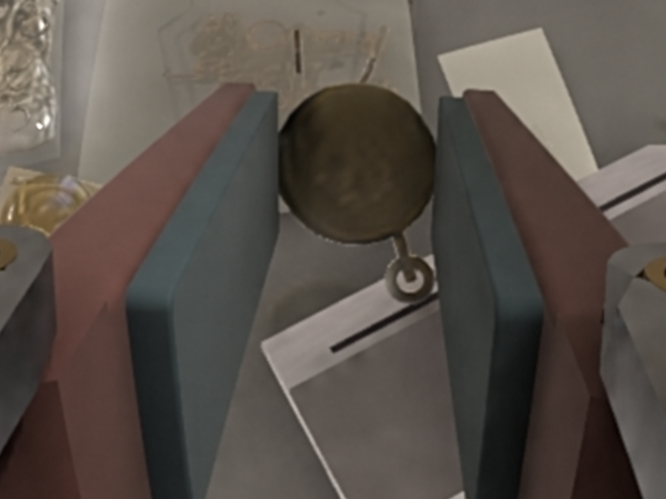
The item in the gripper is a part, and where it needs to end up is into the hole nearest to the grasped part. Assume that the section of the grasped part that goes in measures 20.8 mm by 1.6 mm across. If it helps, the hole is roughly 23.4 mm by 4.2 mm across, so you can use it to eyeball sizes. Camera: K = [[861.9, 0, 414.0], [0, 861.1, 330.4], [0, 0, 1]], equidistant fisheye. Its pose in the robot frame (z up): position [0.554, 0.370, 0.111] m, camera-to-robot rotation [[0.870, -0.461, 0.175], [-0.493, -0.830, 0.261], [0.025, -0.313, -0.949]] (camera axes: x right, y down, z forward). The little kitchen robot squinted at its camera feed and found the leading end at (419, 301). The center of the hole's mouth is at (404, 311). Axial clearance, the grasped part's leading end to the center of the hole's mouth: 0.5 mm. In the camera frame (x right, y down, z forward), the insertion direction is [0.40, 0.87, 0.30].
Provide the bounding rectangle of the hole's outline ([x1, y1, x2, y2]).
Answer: [328, 273, 479, 352]

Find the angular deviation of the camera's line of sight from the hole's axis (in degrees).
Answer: 74

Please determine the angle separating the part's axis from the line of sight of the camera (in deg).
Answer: 66

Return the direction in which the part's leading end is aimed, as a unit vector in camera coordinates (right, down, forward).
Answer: [0.39, 0.81, 0.43]

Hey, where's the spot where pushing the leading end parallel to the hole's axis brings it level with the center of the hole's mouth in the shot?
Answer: (421, 304)

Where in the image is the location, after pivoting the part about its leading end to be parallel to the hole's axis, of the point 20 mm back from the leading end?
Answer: (358, 166)

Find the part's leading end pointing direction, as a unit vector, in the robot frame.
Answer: [0.04, -0.75, -0.66]

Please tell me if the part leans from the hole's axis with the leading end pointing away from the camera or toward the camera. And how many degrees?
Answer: 9° away

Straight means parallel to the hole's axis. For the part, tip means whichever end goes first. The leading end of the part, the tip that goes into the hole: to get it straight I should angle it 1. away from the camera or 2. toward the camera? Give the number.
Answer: 2

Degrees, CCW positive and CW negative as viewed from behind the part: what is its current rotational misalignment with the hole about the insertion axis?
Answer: -20°

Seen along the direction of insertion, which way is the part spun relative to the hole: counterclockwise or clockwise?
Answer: It's spun clockwise.

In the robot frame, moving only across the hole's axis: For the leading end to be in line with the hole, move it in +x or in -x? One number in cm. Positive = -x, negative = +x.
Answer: 0.24

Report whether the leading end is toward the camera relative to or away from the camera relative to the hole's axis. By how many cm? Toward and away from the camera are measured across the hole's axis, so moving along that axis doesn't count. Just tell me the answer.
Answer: 0.01 cm away

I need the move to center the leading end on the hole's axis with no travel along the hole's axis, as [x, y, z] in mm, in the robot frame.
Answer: [-2.4, 0.2, -0.4]
